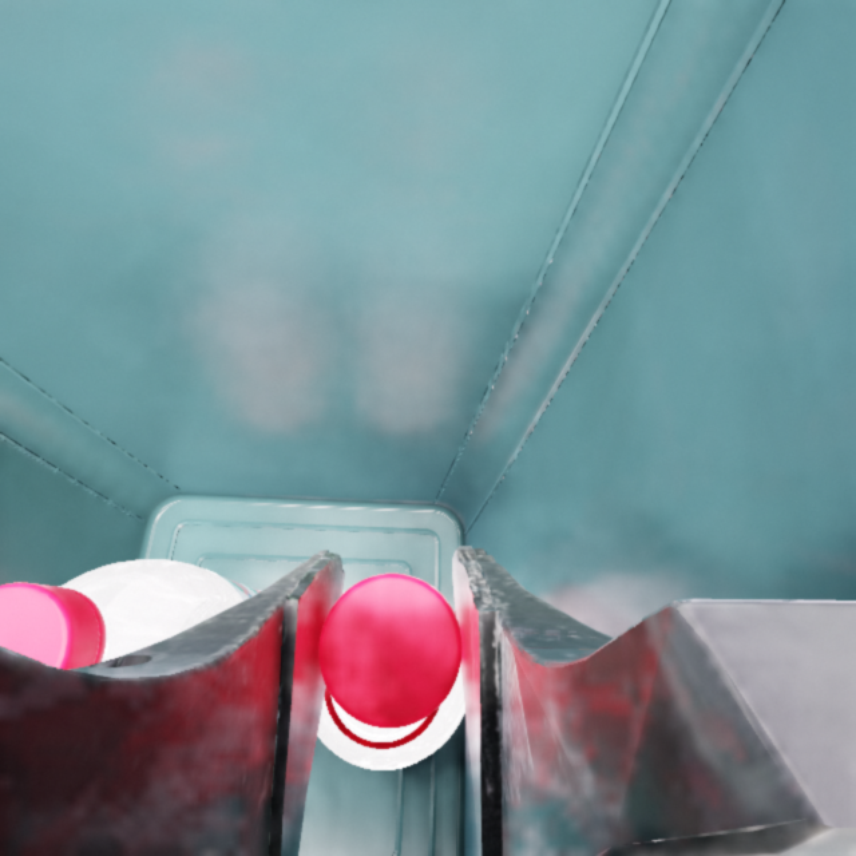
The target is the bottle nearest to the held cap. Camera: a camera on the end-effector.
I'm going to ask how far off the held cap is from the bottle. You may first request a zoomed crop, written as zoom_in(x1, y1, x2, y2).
zoom_in(230, 520, 530, 820)
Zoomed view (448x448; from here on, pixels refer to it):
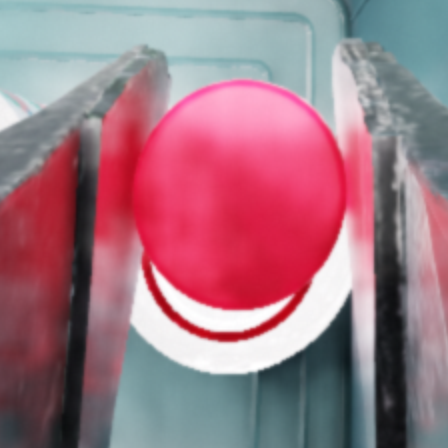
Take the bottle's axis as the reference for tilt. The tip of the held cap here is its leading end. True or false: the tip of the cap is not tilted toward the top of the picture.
False
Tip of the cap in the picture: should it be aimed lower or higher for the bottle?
lower
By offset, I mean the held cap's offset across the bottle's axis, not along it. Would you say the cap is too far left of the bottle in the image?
No
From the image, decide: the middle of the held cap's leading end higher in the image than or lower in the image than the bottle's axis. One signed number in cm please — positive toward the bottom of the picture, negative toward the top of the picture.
-0.87
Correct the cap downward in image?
Yes
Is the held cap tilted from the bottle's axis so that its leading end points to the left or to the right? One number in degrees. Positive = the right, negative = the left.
5
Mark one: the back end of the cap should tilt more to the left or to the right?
right
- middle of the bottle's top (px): (229, 243)
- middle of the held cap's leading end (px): (246, 184)
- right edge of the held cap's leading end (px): (346, 184)
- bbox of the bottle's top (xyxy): [151, 159, 307, 332]
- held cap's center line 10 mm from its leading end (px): (240, 189)
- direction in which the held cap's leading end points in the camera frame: [0.03, 0.31, 0.95]
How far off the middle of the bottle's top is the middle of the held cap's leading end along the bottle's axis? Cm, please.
Hard to tell from nearly end-on: about 0.00 to 1.30 cm. A side view would help.
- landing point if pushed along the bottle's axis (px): (246, 184)
